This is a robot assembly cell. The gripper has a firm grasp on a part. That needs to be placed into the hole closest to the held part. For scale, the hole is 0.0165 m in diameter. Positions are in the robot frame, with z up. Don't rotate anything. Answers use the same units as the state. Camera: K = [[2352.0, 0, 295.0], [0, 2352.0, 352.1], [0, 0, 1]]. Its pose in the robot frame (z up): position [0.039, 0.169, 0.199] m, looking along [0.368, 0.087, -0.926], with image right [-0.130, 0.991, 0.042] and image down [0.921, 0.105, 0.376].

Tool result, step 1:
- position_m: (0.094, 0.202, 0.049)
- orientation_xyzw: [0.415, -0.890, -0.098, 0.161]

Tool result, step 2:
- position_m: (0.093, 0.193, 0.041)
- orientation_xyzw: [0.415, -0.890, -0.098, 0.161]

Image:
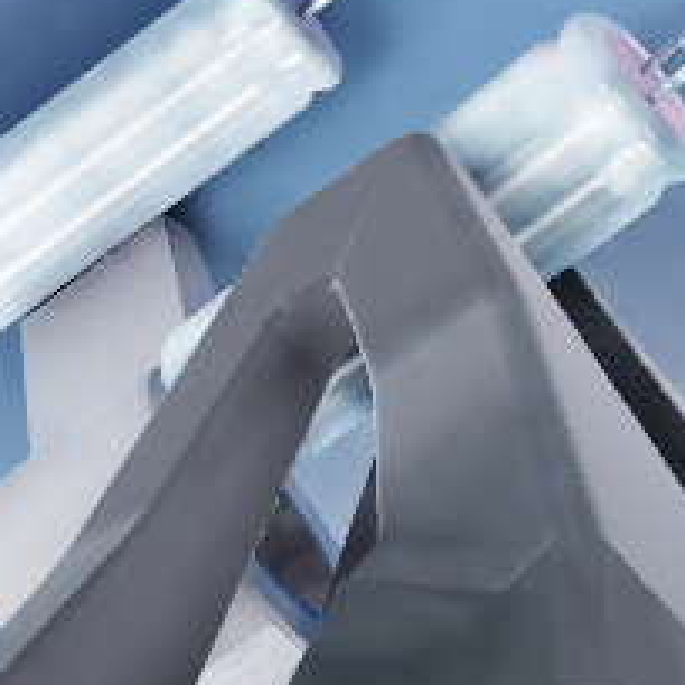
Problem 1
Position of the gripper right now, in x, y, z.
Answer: (0.093, 0.193, 0.041)

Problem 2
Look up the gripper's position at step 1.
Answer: (0.094, 0.202, 0.049)

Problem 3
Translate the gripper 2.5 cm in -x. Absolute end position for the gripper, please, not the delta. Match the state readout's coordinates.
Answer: (0.068, 0.193, 0.041)
